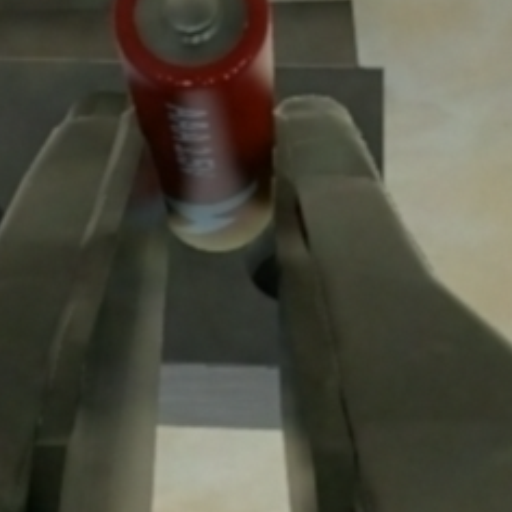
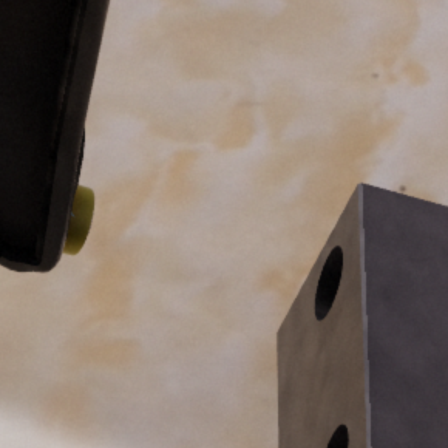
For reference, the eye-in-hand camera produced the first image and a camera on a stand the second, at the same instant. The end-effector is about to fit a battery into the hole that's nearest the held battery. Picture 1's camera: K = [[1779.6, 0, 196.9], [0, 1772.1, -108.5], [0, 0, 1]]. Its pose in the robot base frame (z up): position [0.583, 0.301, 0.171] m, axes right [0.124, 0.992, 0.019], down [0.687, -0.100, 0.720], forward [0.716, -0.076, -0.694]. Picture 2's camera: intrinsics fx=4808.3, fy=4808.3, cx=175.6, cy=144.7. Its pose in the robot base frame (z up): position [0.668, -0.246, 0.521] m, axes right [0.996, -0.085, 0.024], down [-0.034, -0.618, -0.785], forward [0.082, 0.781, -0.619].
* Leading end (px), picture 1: (217, 194)
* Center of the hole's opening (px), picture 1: (295, 250)
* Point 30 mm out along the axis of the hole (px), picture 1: (293, 173)
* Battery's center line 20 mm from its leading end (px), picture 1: (207, 123)
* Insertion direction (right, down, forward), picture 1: [0.05, 0.42, 0.91]
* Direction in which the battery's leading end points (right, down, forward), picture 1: [0.05, 0.43, 0.90]
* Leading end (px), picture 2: (86, 223)
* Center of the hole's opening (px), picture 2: (328, 283)
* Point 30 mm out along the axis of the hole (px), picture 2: (137, 231)
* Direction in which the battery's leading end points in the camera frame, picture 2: [0.94, 0.26, 0.23]
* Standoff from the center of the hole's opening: 39.5 mm
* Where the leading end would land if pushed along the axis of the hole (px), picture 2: (341, 292)
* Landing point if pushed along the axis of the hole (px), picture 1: (234, 293)
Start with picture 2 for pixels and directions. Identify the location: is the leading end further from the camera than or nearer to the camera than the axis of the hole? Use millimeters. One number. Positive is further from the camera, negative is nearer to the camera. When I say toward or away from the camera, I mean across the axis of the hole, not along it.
-7.9
